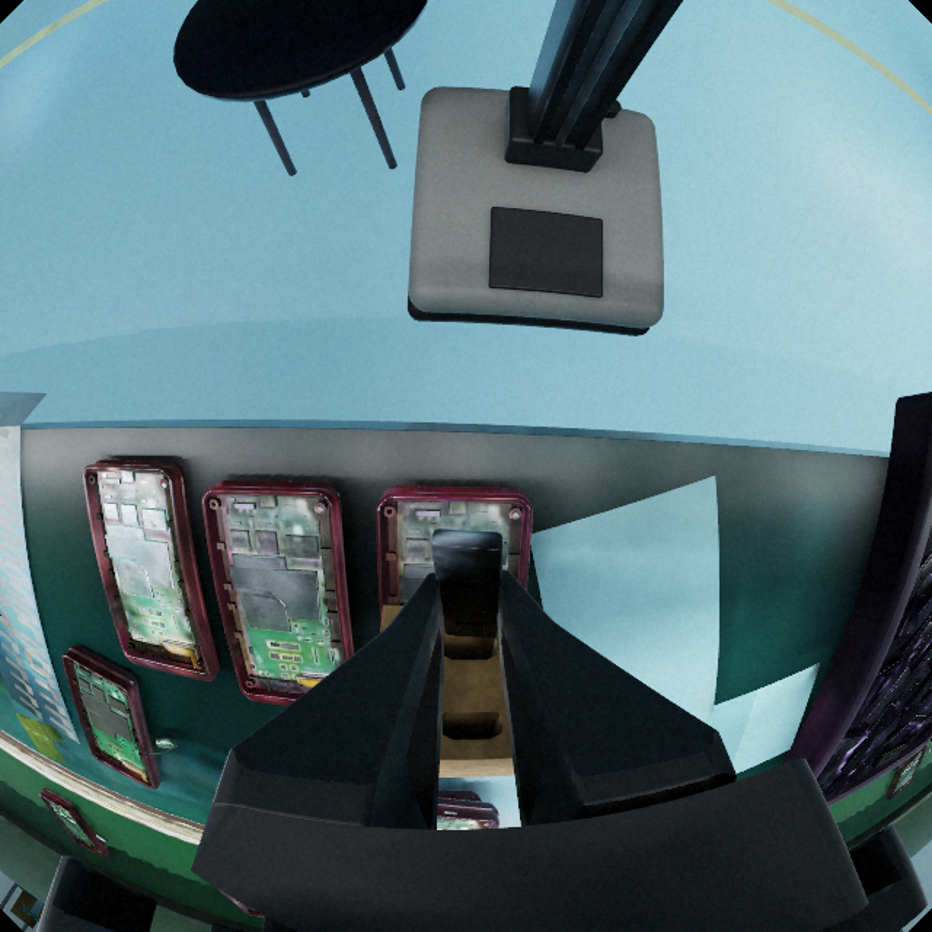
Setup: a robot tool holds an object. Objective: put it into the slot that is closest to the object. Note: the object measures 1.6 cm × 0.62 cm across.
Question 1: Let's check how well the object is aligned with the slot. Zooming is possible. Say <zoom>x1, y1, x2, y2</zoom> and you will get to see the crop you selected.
<zoom>390, 560, 610, 780</zoom>
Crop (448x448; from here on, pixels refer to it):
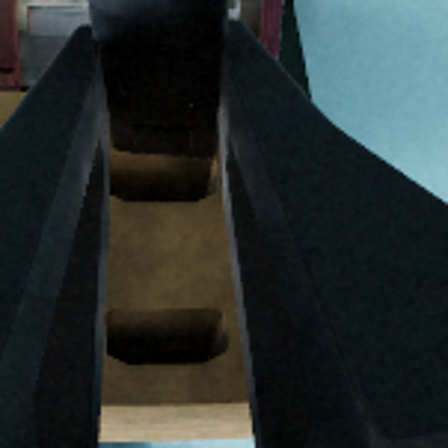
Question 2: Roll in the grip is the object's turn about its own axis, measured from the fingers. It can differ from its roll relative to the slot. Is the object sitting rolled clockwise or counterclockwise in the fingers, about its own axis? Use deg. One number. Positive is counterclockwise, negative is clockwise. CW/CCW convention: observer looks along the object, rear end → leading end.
-7
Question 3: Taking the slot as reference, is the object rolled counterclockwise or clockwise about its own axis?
Clockwise
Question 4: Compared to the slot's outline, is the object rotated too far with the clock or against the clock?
with
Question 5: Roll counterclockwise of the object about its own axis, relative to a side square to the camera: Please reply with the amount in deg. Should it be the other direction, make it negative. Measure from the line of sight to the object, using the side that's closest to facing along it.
-8
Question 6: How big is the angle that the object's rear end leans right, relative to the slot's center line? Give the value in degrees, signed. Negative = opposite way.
-4
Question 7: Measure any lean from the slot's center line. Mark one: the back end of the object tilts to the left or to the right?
left
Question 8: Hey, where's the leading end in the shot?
(165, 143)
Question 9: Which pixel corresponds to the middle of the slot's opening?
(160, 178)
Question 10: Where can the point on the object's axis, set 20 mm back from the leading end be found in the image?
(162, 75)
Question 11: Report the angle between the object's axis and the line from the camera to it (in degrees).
26
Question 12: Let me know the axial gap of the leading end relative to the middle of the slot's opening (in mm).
13.2
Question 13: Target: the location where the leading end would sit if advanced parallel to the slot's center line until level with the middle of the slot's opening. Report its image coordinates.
(161, 180)
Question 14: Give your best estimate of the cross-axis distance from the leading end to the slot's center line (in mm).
0.4
